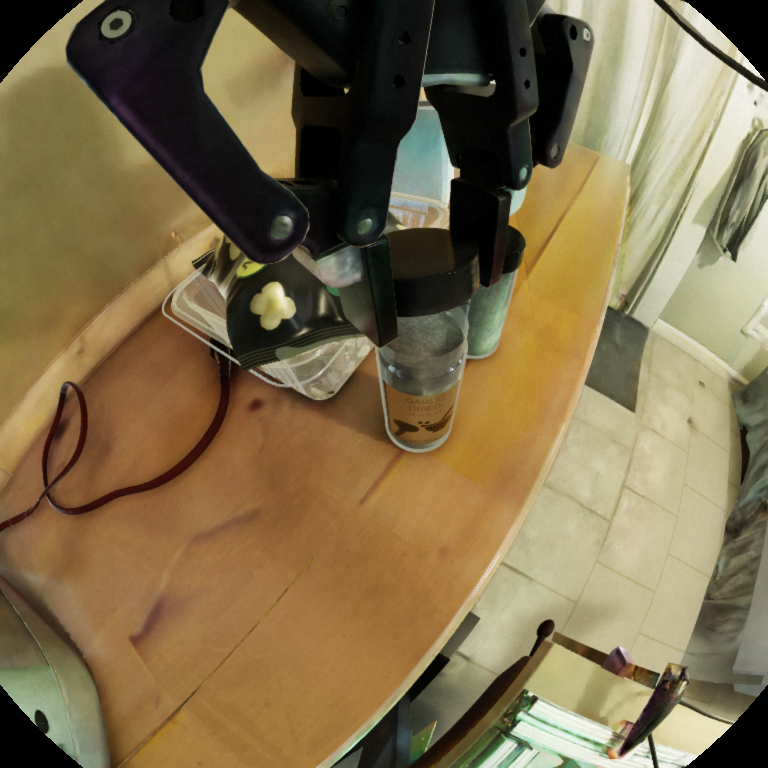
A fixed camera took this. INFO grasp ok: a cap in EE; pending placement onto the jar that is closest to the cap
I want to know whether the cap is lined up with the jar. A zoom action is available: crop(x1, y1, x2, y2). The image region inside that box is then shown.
crop(310, 200, 540, 430)
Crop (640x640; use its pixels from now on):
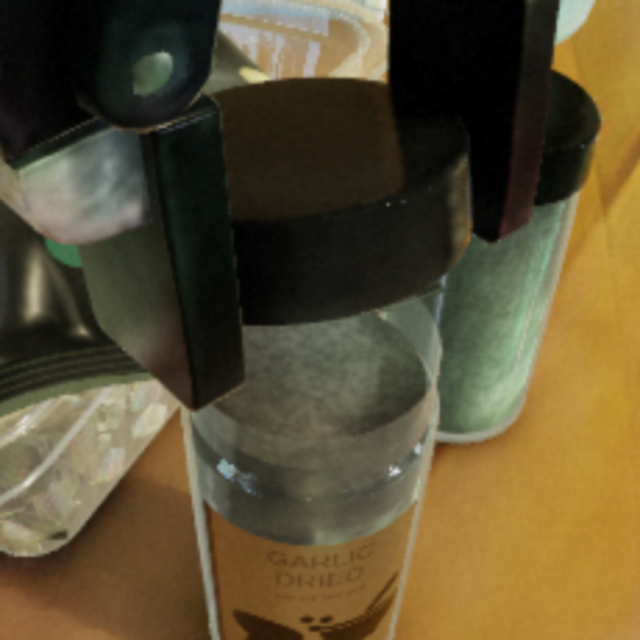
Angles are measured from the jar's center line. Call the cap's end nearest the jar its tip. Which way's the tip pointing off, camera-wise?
Toward the camera.
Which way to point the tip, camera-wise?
Away from the camera.
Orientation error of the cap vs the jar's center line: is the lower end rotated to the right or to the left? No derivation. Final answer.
right
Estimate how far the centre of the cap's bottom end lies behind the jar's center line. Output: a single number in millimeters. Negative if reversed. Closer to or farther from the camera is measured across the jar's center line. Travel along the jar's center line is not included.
-5.0
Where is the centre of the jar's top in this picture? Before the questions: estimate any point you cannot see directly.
[311, 377]
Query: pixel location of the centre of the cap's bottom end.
[296, 228]
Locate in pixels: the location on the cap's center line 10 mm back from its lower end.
[287, 158]
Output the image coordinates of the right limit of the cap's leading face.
[469, 218]
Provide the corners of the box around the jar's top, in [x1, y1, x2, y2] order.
[196, 298, 424, 468]
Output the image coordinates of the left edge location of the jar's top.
[194, 375]
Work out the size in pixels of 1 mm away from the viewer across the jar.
4.6
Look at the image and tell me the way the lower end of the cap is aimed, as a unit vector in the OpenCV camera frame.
[0.16, 0.69, 0.71]
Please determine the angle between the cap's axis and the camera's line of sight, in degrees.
61 degrees
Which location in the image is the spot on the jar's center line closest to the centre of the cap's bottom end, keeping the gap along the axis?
[314, 205]
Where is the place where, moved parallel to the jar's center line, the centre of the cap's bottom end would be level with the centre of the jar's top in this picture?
[295, 400]
